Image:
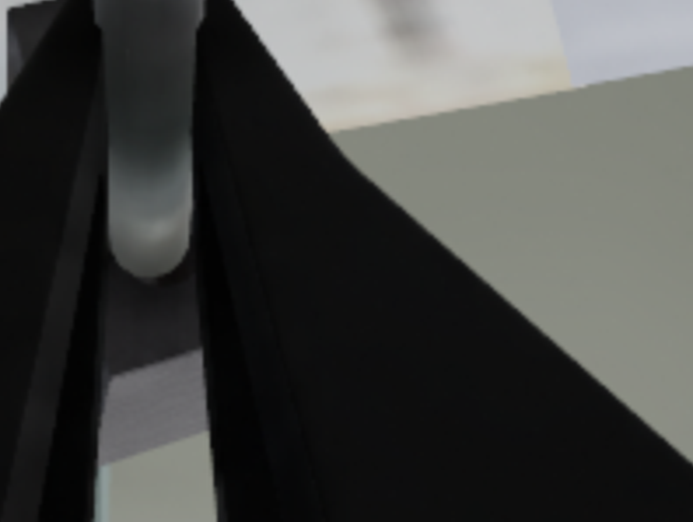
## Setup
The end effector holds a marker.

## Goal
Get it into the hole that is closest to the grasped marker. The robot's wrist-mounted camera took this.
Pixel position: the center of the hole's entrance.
(162, 241)
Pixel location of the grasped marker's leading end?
(149, 240)
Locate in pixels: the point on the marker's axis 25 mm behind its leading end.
(148, 149)
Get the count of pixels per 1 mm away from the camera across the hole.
8.5
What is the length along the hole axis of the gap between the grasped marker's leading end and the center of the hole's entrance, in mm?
0.6
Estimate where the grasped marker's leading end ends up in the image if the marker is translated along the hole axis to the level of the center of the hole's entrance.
(148, 242)
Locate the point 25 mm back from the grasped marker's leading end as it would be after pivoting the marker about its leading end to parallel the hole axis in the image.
(170, 147)
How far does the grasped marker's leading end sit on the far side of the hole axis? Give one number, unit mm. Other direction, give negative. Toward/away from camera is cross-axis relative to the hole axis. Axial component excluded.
-0.5
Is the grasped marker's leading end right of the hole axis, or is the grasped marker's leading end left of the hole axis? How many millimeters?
1.5 mm left
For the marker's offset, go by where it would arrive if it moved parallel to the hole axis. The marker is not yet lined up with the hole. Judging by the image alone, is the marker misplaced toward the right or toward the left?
Toward the left
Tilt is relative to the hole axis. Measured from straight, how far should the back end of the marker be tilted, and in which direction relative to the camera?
1.6°, away from the camera
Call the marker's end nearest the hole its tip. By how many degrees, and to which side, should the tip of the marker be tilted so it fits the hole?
4.8° to the left
